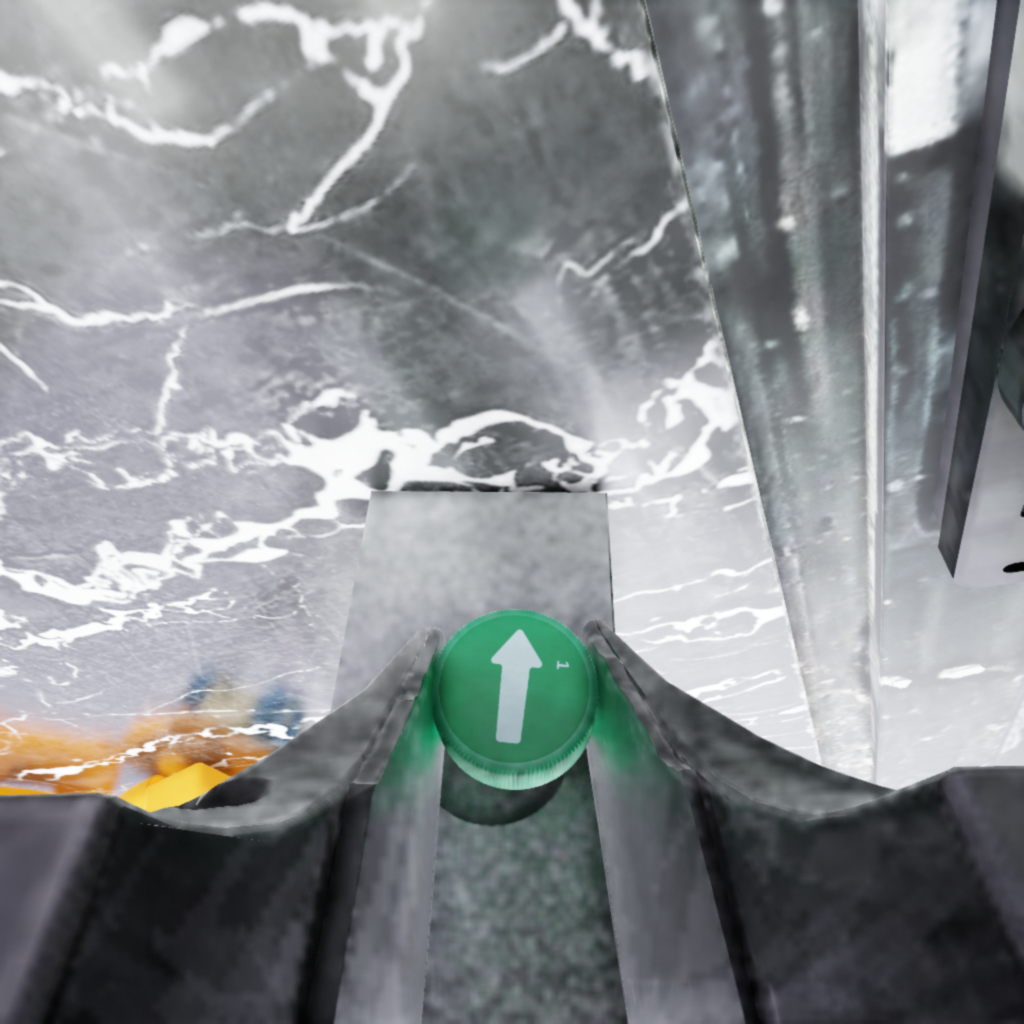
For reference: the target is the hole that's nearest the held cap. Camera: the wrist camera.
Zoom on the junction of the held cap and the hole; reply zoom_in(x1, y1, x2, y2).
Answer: zoom_in(340, 570, 690, 920)
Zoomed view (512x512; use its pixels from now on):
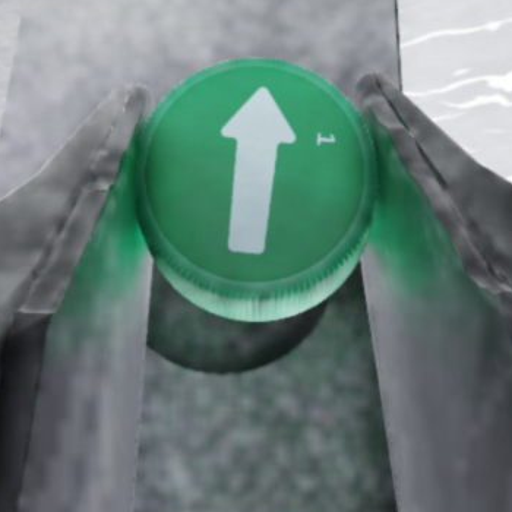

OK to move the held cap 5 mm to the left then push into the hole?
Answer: No. Tilt the held cap's rear end 5° further from the camera, pivoting on its leading end. Then make that move, and slide it straight in.
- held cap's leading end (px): (256, 199)
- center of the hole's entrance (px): (224, 253)
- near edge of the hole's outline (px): (235, 373)
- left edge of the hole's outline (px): (110, 266)
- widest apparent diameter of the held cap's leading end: 233 px
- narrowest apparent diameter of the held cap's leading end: 231 px
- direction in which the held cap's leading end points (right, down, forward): [0.02, 0.51, 0.86]
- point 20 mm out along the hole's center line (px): (216, 201)
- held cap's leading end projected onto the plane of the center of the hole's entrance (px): (259, 249)
